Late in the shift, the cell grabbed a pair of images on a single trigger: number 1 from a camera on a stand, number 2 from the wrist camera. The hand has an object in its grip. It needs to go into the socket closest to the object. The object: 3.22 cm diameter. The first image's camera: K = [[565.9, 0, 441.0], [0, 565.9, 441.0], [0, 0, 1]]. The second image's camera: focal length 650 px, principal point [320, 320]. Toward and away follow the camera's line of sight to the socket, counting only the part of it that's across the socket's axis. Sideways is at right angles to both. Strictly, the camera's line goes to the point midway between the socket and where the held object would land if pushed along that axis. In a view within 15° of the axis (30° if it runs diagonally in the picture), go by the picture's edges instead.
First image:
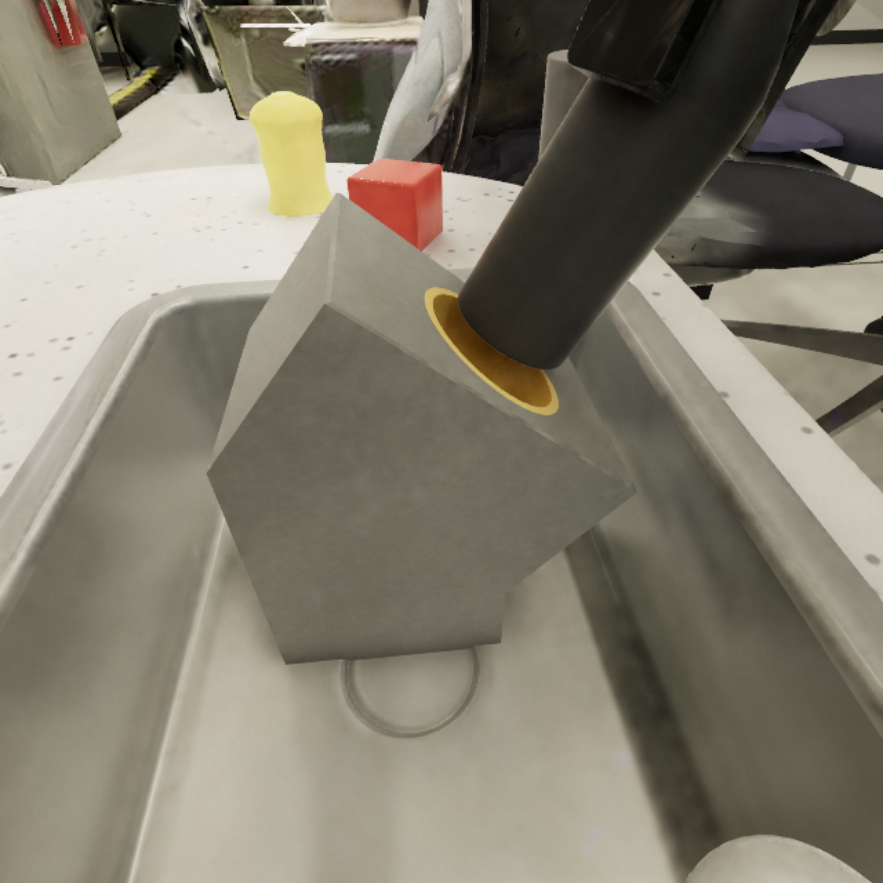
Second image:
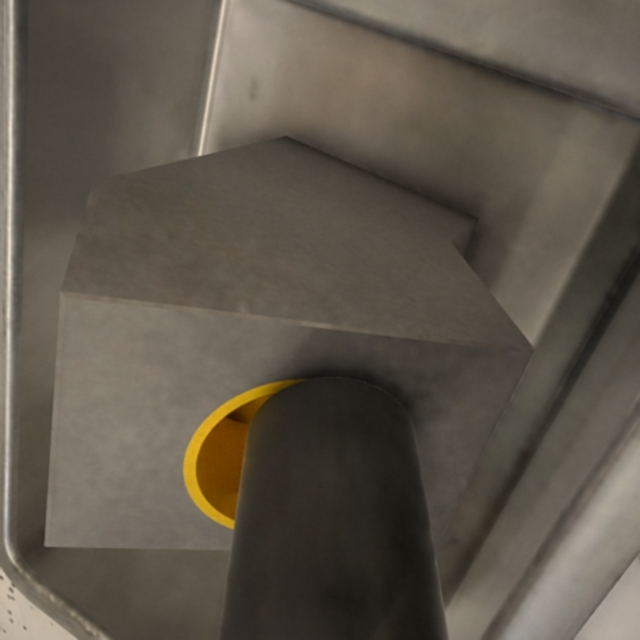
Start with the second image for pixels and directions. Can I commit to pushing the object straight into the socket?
No. Swing the object's back end 11° to the right, pivoting on its leading end. Move the object 0.0085 m to the left and 0.0070 m further from the camera. Then slide it straight in.

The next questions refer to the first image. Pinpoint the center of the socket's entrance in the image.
[494, 348]

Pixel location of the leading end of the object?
[509, 329]

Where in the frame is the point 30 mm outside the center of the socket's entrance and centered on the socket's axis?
[584, 252]

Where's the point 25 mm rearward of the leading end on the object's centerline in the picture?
[567, 246]

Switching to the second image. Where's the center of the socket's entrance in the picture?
[292, 463]

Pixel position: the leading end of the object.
[330, 439]

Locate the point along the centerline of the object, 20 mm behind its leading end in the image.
[331, 524]

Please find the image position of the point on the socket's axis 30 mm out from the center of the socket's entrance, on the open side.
[318, 596]

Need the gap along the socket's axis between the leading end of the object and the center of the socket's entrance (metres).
0.0031

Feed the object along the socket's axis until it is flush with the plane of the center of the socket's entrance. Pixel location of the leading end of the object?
[327, 429]

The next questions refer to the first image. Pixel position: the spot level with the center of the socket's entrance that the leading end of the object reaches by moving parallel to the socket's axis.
[501, 338]
